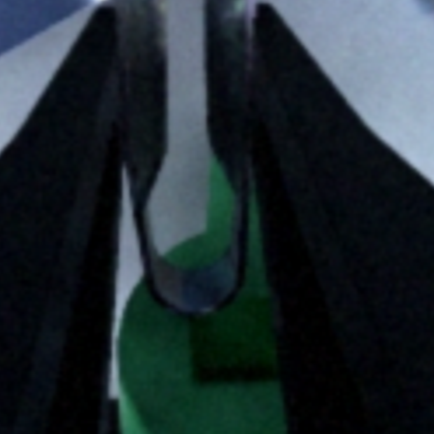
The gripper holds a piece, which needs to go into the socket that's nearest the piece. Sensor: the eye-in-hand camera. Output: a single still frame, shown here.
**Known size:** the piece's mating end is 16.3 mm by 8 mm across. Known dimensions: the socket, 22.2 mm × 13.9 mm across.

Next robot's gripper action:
Move the piece 10.5 mm right and 4.5 mm to the near side. Then slide it straight in.
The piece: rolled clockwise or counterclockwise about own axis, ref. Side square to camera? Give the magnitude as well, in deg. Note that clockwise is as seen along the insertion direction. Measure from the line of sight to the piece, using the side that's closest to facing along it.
2° counterclockwise
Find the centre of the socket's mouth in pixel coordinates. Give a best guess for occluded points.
(261, 336)
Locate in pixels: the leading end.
(194, 296)
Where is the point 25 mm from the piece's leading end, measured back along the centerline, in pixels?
(192, 169)
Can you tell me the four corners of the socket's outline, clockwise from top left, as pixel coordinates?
(187, 300), (324, 294), (344, 377), (192, 383)
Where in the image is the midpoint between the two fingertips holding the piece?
(183, 35)
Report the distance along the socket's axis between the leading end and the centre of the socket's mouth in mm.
2.4 mm
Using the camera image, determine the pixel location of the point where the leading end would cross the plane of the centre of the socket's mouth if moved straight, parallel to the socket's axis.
(195, 307)
